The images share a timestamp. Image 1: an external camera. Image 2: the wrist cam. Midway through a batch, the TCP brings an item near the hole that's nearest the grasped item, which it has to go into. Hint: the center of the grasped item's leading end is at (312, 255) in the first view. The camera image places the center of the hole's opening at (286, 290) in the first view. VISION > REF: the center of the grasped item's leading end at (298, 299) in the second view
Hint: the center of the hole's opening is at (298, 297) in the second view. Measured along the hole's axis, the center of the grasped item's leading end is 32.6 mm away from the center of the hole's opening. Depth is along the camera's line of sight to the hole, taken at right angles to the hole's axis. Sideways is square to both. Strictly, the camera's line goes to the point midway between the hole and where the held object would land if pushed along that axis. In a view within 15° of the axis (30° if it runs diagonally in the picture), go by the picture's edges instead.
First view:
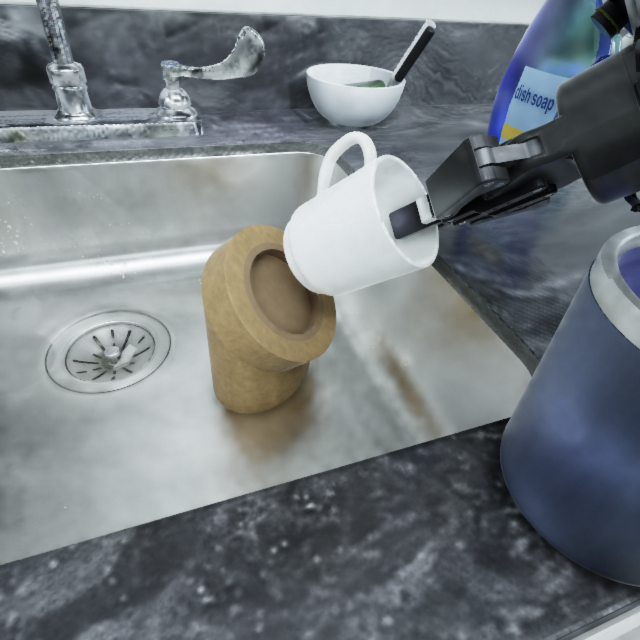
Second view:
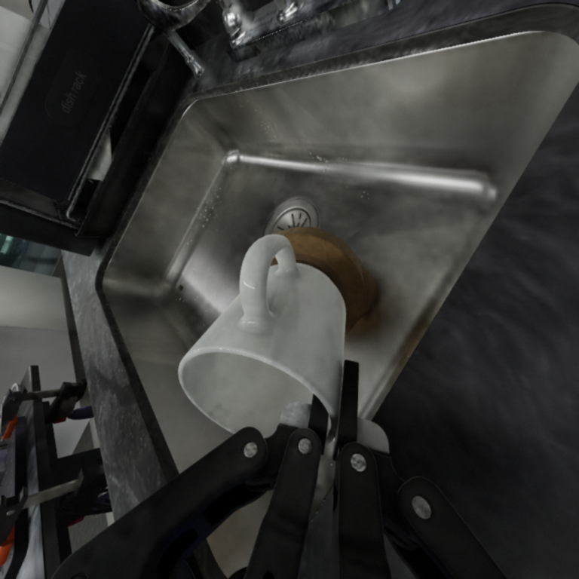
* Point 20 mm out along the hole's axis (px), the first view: (303, 281)
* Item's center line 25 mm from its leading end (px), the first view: (336, 244)
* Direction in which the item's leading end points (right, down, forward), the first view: [-0.72, 0.24, 0.65]
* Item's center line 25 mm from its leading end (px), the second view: (289, 319)
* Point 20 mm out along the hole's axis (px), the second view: (293, 308)
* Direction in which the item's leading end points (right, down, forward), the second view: [0.27, -0.54, 0.80]
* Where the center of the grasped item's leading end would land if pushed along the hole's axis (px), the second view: (305, 281)
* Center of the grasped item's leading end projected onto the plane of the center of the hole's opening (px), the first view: (285, 271)

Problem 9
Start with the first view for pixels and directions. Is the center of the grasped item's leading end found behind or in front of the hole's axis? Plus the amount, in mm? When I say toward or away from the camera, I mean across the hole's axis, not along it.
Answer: 11.8 mm behind

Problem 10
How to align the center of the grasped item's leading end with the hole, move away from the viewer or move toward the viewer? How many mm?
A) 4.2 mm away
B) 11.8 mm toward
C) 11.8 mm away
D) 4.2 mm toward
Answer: B

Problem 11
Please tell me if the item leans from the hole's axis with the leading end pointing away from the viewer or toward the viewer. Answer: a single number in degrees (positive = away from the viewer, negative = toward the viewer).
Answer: 3.6

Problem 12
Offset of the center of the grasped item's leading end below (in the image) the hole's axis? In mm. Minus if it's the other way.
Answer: -14.1

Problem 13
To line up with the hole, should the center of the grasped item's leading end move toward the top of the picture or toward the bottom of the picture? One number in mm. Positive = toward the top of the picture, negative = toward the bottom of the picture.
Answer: -14.1

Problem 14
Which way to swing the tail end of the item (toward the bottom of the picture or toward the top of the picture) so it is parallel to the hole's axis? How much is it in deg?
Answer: 5.2 degrees up

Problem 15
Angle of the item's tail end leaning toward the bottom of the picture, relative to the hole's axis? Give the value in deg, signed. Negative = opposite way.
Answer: 5.2
